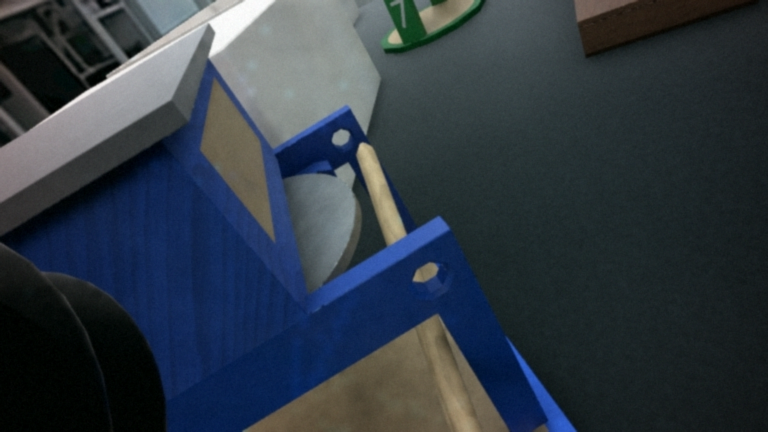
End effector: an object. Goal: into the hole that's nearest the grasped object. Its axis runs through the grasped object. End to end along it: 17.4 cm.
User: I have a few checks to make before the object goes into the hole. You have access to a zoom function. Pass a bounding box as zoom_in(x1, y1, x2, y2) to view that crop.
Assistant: zoom_in(300, 100, 400, 200)
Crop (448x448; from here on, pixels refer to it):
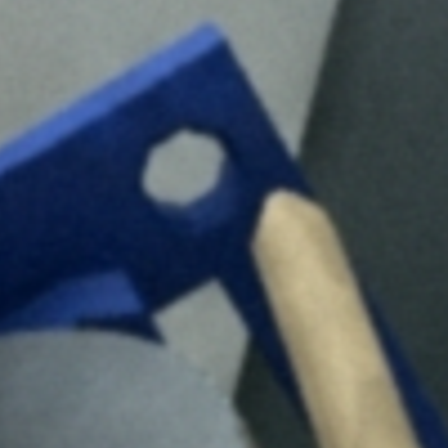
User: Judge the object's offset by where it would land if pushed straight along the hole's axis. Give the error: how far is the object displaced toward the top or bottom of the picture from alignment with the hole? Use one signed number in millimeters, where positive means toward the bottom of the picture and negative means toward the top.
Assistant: -2 mm
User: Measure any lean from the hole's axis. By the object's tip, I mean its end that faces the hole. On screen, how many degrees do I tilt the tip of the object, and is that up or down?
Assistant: 17°, down
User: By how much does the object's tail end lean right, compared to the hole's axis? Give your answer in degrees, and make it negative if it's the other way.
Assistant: -1
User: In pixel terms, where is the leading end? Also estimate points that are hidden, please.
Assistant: [281, 203]
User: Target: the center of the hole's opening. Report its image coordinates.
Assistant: [190, 179]
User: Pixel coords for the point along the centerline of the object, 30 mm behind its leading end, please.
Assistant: [351, 397]
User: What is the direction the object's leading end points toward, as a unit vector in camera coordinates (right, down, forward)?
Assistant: [-0.25, -0.69, 0.68]
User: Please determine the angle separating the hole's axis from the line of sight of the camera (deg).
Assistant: 22 degrees
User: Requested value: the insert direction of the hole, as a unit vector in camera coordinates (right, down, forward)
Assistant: [-0.28, -0.46, 0.85]
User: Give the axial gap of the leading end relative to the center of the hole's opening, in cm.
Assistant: 1.6 cm
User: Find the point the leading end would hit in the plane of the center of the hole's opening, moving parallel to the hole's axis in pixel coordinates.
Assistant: [246, 155]
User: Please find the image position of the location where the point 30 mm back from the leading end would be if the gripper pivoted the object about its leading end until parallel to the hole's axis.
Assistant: [361, 313]
